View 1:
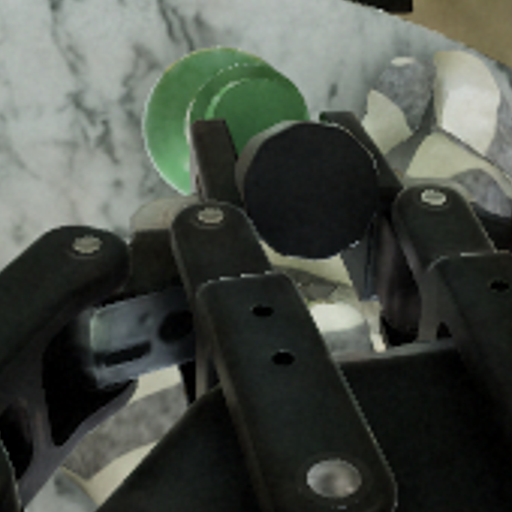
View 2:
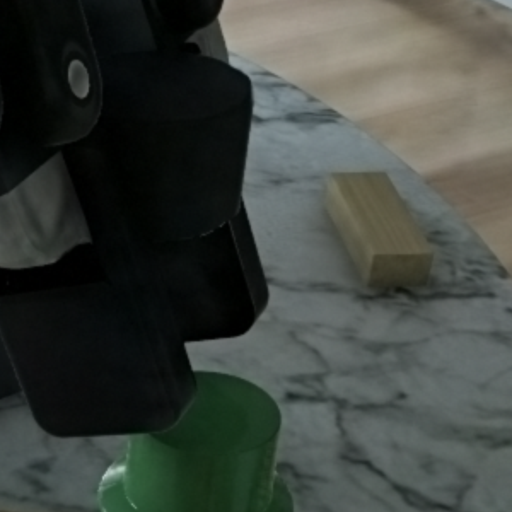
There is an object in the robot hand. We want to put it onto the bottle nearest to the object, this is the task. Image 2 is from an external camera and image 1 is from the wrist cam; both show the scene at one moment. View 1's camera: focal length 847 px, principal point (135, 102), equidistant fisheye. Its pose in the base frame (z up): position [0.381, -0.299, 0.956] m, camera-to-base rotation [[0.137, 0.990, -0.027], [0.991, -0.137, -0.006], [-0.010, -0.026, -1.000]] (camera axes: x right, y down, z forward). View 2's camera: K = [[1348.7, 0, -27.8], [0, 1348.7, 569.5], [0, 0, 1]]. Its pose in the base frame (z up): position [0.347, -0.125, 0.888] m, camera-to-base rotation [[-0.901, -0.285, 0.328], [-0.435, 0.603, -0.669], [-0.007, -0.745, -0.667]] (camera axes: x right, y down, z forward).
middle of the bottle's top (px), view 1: (259, 125)
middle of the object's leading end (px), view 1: (295, 185)
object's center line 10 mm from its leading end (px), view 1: (306, 190)
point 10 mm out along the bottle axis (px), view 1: (266, 125)
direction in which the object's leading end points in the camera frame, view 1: [0.00, 0.02, 1.00]
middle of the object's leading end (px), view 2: (148, 200)
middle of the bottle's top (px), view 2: (207, 410)
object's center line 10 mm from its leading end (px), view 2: (154, 122)
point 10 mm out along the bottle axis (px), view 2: (215, 348)
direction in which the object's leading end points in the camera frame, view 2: [0.02, 0.74, 0.67]
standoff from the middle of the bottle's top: 0.0291 m
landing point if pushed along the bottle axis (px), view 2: (131, 395)
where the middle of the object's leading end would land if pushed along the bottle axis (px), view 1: (270, 175)
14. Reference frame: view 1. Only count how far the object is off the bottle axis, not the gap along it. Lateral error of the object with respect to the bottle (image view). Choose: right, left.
Right
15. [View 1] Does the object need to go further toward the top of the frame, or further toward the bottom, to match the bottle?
Further toward the top
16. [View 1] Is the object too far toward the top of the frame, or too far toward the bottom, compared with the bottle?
Too far toward the bottom
